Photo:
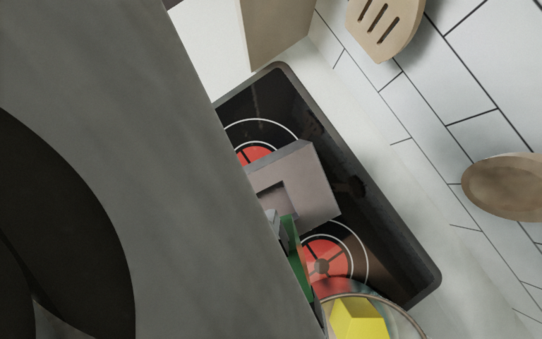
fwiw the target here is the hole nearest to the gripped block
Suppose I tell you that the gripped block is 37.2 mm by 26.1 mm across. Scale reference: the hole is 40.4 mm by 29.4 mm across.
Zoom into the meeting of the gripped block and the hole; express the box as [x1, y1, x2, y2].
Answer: [150, 140, 340, 330]
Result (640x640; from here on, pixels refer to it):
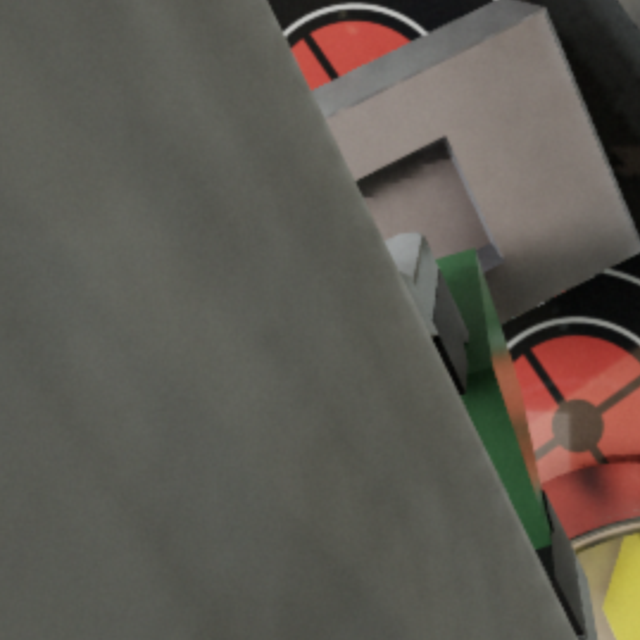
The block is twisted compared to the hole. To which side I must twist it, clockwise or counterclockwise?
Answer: Counterclockwise
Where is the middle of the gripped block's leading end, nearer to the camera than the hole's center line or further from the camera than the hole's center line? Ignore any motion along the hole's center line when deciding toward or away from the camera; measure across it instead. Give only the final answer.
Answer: further
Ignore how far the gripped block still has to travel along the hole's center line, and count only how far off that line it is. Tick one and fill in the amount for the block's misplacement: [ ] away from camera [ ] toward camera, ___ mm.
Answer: Away from camera, 9.0 mm
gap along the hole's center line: 20.3 mm
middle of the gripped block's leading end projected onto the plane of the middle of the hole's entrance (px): (377, 294)
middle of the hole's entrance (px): (383, 247)
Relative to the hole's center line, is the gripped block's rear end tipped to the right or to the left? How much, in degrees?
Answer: 11° left
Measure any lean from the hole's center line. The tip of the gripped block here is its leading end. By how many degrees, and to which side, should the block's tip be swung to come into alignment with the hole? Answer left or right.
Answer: 11 degrees, left
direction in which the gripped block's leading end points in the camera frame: [0.03, -0.19, 0.98]
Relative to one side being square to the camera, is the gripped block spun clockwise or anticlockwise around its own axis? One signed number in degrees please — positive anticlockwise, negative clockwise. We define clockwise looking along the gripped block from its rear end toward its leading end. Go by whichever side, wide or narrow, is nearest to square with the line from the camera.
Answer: 23
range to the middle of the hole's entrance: 15.2 cm
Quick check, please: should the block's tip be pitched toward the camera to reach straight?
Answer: Yes
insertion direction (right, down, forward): [-0.17, -0.20, 0.96]
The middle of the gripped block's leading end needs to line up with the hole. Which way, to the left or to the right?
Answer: right
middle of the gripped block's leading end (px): (393, 347)
